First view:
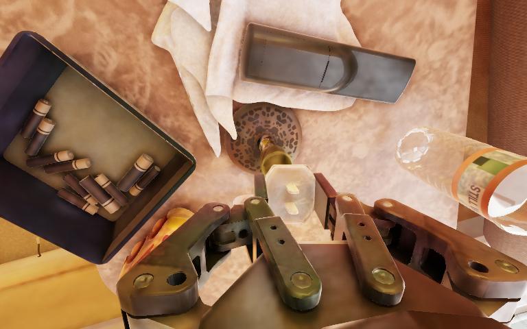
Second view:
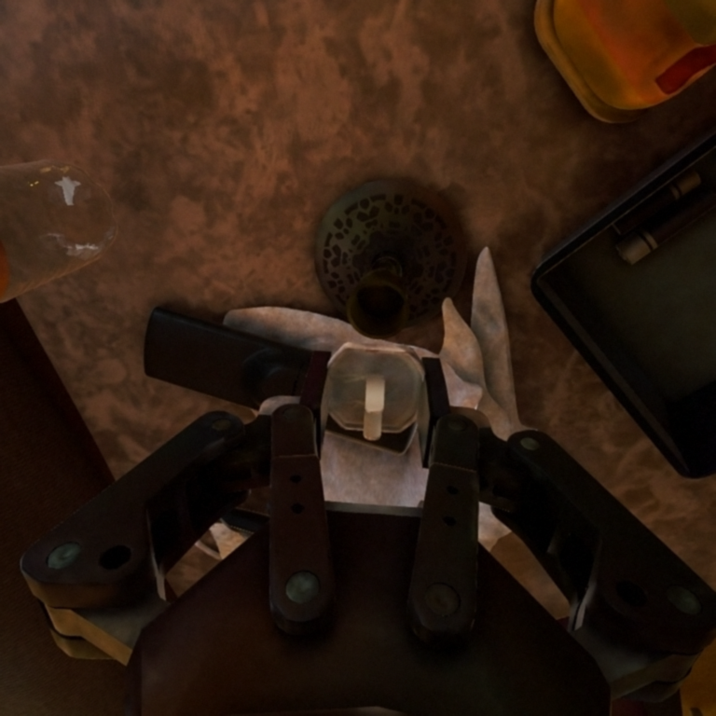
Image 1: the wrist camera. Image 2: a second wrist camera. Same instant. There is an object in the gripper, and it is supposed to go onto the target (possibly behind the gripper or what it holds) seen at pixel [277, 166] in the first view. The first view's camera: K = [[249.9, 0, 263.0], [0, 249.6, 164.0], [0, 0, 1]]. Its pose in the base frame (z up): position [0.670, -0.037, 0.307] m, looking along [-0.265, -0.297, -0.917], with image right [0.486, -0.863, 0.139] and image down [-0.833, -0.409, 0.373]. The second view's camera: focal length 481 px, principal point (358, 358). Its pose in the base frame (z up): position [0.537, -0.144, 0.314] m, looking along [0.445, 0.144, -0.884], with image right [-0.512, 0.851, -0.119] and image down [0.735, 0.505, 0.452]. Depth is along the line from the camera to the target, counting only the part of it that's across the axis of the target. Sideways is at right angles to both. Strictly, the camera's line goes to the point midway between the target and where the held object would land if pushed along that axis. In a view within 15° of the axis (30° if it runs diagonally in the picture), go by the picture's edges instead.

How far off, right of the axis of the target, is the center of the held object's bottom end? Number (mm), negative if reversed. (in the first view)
-1.3
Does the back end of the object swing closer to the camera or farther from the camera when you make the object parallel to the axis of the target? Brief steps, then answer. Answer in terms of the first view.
If it were straight, the object would be seen about 32° from end-on
It's seen about 19° from end-on
Its back end leans 32 - 19 = 13° closer to the camera, so its leading end points farther from the camera
Answer: farther
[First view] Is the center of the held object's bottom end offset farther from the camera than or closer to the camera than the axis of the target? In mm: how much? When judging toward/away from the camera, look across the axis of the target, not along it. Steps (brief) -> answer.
The first view: leading end at (288, 193), target at (277, 166)
The second view: leading end at (374, 387), target at (377, 310)
Let g be the gap along the axis, d the offset away from the first view's camera, and s the offset to the right in the first view
s ≈ -1.3 mm
In the first view it looks 19.2 mm out along the axis: 0.43 g + 0.9 d + 0.01 s = 19.2
In the second view it looks 26.9 mm out along the axis: 0.37 g - 0.77 d + 0.52 s = 26.9
Solving: g = 59.6 mm, d = -7.2 mm
Answer: 7.2 mm closer
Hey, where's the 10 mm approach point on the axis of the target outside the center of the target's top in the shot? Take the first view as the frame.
(279, 171)
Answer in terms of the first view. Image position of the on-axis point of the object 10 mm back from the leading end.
(291, 198)
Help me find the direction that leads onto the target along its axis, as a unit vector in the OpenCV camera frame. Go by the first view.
[-0.14, -0.37, 0.92]
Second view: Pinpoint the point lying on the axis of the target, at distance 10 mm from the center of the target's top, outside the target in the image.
(376, 318)
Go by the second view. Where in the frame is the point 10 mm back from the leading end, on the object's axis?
(373, 406)
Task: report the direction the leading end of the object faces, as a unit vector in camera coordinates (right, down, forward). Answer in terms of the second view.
[0.06, -0.63, 0.77]
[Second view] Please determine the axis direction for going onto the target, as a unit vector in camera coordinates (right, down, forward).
[0.12, -0.45, 0.88]
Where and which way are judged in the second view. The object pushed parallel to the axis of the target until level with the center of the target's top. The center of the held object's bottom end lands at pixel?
(386, 322)
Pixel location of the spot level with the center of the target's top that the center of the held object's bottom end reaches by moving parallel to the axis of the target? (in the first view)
(273, 161)
